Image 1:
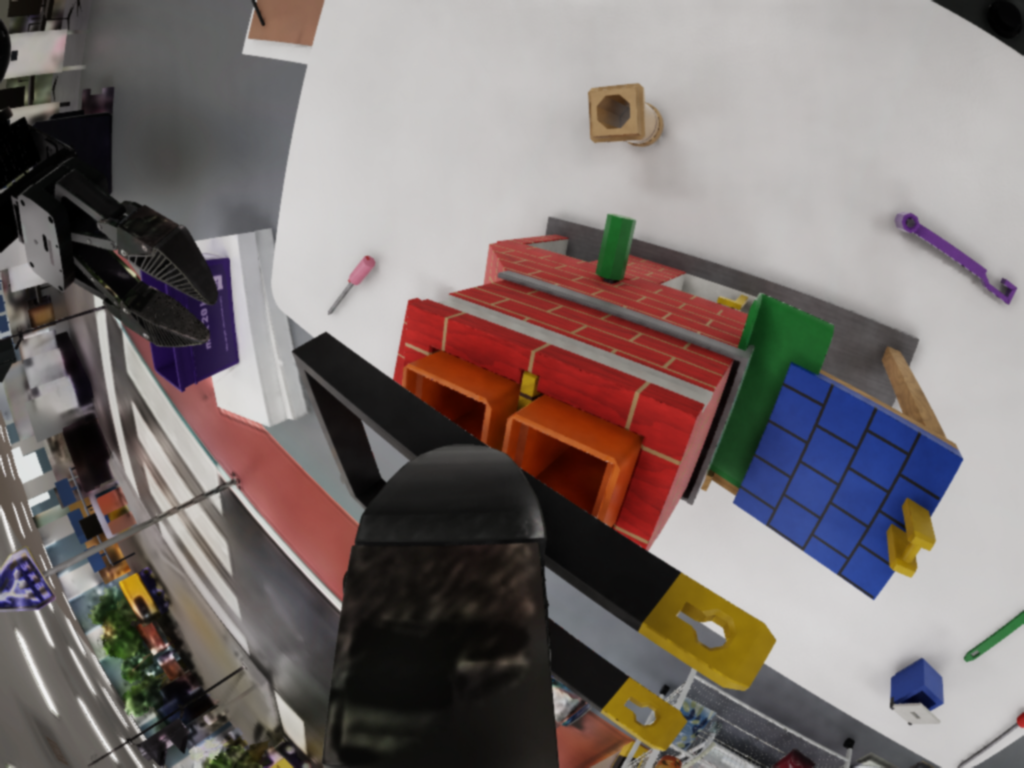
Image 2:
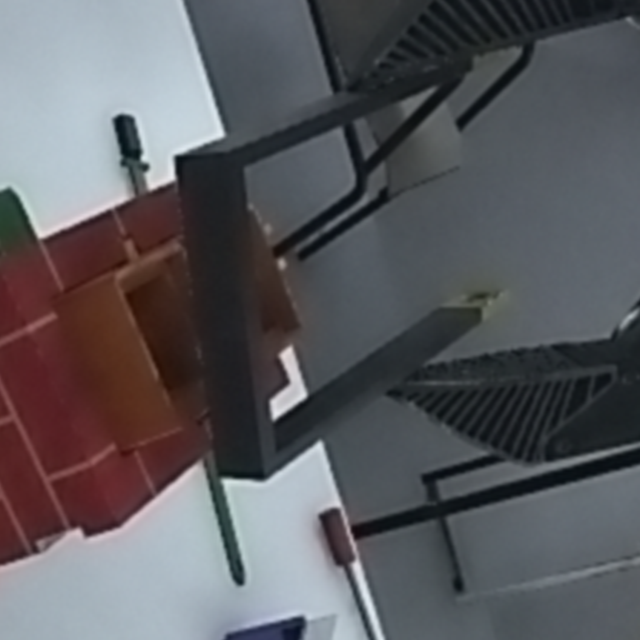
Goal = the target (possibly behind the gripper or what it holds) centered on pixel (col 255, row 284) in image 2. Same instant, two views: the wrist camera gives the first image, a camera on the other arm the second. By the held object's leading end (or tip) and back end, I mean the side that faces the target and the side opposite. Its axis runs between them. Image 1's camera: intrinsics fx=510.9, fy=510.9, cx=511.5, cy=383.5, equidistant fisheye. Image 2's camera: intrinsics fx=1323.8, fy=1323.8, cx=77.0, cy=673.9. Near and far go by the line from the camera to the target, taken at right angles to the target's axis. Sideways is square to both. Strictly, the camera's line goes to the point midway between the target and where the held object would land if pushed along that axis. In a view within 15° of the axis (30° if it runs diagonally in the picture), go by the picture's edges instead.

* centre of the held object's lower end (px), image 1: (498, 531)
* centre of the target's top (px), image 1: (550, 487)
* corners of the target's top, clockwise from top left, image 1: (507, 409), (623, 461), (590, 560), (491, 506)
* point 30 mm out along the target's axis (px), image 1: (500, 532)
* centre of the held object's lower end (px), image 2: (349, 242)
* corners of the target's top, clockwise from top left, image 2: (194, 229), (254, 198), (309, 333), (255, 375)
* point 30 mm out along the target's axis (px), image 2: (348, 243)
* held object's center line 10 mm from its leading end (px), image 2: (382, 240)
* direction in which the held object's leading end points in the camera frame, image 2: [-0.78, -0.16, 0.60]
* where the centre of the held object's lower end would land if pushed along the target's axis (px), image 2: (254, 283)
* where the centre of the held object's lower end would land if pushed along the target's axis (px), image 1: (549, 485)
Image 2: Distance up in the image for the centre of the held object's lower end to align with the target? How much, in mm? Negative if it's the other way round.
-0.4
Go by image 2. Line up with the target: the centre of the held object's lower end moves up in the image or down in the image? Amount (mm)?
down, 0.4 mm
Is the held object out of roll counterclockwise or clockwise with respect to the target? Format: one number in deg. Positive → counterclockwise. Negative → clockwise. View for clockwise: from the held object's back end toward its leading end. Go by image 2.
0.1
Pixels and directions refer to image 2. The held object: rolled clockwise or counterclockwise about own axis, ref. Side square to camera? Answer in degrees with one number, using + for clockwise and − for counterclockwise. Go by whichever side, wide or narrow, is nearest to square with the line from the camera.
-13.1
